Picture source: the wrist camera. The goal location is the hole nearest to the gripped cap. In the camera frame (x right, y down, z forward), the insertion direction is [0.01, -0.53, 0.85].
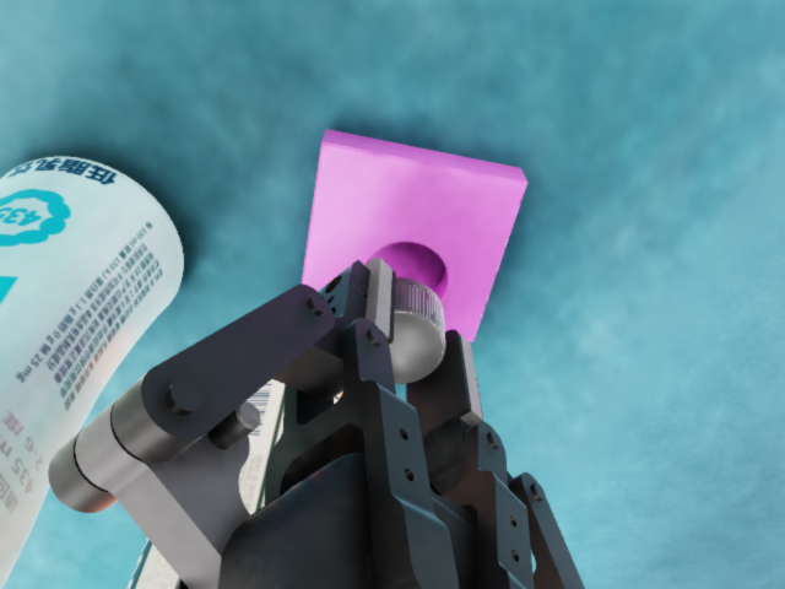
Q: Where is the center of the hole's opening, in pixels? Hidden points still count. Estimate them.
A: [404, 280]
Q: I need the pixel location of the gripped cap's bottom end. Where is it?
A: [397, 315]
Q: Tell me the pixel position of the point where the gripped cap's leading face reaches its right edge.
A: [443, 315]
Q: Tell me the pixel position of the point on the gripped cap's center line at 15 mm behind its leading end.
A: [396, 345]
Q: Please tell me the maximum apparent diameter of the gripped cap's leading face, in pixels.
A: 93 px
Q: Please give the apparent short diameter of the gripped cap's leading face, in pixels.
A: 74 px
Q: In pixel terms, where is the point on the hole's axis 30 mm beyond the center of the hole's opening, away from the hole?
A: [405, 328]
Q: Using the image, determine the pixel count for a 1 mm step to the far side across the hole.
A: 2.4
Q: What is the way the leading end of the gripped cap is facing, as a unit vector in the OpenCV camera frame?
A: [0.03, -0.57, 0.82]
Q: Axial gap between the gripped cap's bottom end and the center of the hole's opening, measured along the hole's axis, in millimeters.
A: 26 mm
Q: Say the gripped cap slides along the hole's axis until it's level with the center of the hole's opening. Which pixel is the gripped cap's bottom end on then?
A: [397, 274]
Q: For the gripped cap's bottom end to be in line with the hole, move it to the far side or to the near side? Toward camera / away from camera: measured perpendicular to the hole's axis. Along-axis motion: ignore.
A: Far side
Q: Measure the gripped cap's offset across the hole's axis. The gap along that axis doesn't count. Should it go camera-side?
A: No.
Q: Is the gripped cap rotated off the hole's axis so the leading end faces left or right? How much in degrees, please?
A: Right, 1.5°
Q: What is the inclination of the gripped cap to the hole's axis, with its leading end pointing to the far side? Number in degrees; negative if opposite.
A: -2.2
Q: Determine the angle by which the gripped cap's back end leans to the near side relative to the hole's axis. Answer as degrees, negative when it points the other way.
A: -2.2
